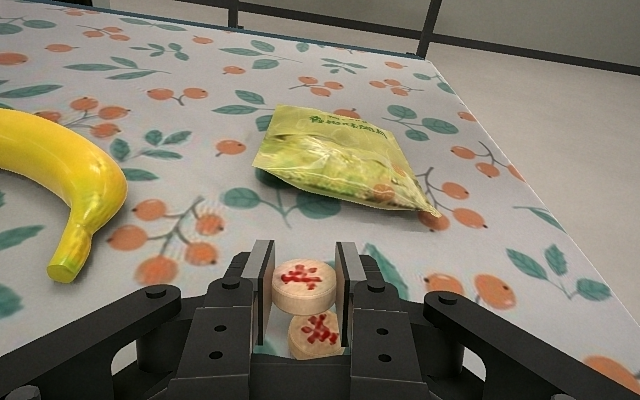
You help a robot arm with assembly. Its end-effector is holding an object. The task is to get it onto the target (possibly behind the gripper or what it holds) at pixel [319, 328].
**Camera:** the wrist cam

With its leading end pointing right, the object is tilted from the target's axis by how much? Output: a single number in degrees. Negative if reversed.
+8
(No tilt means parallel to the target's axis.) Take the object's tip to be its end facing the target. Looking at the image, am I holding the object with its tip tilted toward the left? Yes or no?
No
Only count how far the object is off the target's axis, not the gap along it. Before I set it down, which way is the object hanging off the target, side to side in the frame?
Left
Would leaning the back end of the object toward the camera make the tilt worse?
No
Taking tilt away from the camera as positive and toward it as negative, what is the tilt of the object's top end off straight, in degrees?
+10°
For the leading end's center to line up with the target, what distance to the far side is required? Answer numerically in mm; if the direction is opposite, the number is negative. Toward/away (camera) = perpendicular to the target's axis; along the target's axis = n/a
+6
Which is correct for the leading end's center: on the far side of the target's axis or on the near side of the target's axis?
near side
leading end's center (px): (304, 296)
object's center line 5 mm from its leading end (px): (304, 285)
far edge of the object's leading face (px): (309, 277)
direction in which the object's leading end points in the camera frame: [-0.03, 0.91, 0.41]
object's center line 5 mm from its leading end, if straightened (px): (305, 287)
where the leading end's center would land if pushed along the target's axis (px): (296, 335)
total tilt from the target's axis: 13°
